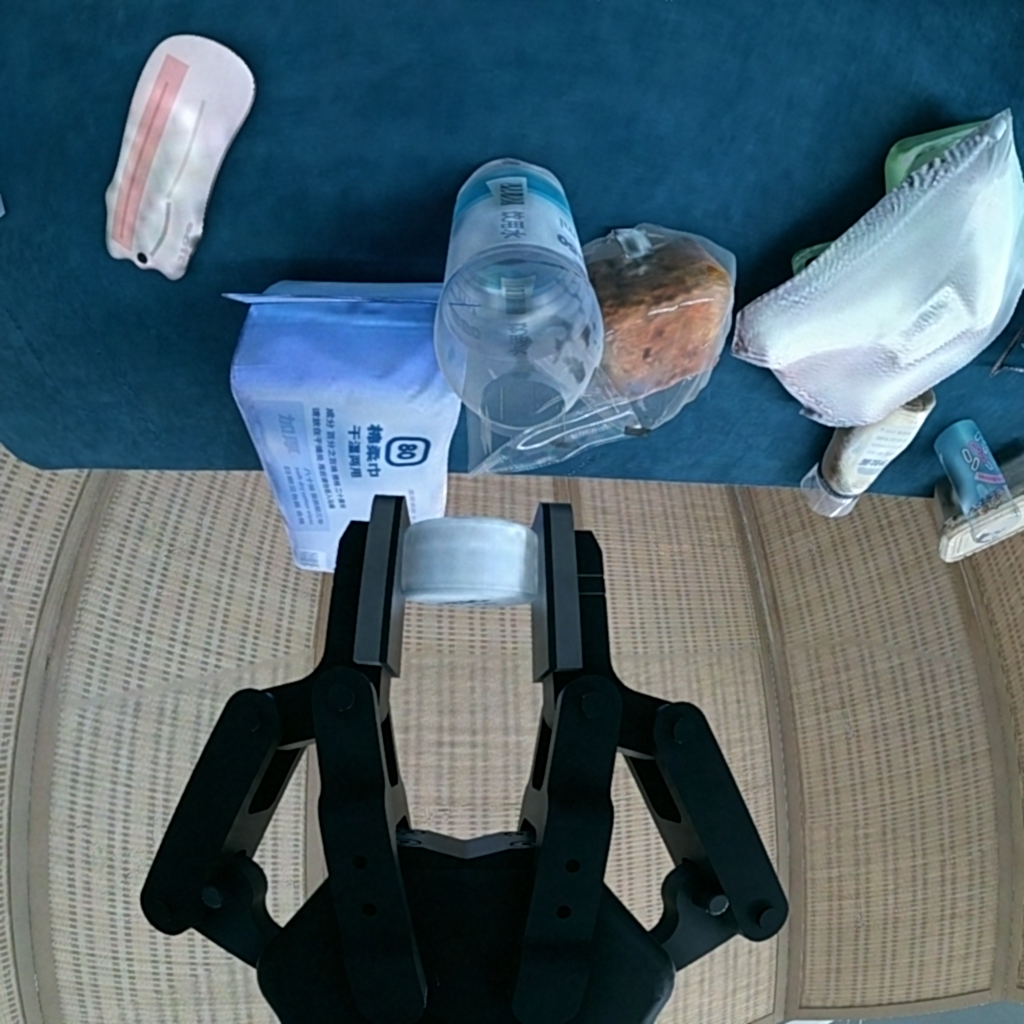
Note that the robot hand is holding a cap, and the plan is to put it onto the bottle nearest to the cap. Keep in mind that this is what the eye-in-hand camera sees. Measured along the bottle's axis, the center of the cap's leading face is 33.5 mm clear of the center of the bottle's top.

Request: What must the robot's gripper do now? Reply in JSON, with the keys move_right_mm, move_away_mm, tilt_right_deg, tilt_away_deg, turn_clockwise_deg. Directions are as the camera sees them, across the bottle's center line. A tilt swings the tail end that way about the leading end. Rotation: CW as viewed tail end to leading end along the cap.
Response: {"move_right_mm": 14.0, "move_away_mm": 10.2, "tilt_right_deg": 2, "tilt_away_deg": -15, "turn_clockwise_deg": 0}
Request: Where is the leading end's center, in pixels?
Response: (470, 531)
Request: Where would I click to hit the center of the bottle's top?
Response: (524, 443)
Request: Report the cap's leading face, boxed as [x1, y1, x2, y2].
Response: [404, 514, 537, 545]
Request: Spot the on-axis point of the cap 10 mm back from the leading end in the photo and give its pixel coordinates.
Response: (469, 575)
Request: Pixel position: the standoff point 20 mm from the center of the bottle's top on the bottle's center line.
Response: (527, 503)
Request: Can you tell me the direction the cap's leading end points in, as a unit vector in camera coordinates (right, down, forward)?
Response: [0.01, -0.96, 0.27]
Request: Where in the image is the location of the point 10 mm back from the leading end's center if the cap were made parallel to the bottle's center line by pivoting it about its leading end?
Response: (470, 571)
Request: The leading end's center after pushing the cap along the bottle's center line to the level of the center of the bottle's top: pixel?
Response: (473, 420)
